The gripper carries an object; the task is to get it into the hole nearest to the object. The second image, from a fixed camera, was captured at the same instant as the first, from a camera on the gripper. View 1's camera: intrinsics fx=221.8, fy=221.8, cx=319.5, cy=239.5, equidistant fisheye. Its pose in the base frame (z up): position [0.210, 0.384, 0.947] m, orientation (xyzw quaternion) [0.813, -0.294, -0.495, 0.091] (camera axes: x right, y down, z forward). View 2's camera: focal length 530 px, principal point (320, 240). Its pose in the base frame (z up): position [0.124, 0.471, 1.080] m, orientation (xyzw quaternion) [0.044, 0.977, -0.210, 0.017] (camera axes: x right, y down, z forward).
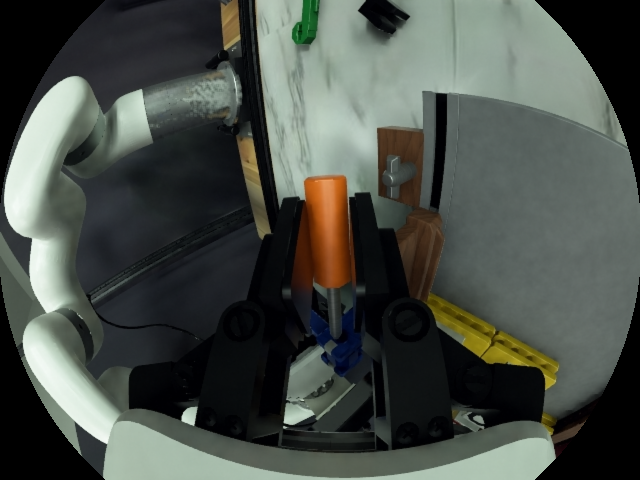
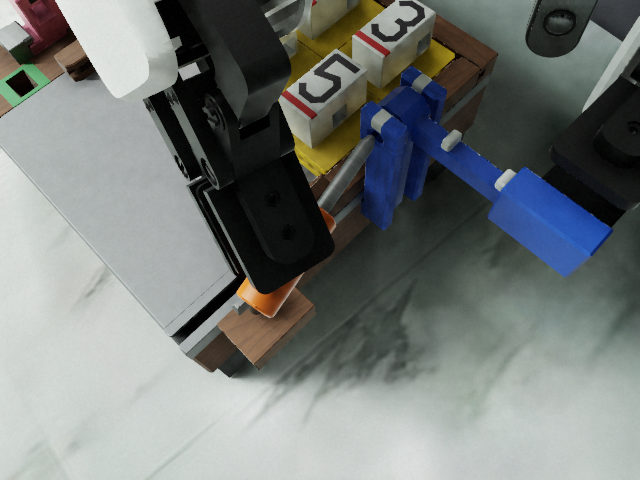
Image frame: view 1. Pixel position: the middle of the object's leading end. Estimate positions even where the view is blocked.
(336, 337)
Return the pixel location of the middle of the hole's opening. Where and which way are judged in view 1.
(341, 336)
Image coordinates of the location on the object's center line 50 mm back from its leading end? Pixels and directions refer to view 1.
(330, 247)
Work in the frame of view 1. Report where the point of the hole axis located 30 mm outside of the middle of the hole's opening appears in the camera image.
(338, 300)
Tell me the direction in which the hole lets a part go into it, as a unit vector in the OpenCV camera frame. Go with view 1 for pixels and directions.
[0.11, 0.82, 0.56]
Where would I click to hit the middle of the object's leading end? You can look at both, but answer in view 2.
(372, 136)
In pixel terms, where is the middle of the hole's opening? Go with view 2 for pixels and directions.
(375, 137)
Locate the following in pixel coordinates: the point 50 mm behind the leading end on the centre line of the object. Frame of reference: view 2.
(297, 243)
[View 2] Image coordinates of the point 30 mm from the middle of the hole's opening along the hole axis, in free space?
(320, 186)
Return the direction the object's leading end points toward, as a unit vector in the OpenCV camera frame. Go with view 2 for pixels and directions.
[0.56, -0.81, 0.14]
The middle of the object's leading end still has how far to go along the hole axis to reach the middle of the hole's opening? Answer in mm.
2.1 mm
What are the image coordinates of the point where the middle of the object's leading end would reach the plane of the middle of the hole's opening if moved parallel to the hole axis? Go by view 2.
(376, 133)
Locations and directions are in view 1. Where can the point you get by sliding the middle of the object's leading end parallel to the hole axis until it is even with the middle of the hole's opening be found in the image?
(336, 339)
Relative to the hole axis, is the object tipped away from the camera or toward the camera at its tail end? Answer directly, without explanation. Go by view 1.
Away
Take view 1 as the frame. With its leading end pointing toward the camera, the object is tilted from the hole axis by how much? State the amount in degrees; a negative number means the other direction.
+13.7
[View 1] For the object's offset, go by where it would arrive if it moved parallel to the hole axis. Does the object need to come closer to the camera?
No.
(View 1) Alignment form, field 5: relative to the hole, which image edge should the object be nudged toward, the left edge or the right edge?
Right edge
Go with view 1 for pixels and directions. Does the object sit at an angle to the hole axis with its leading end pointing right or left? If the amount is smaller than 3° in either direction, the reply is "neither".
neither
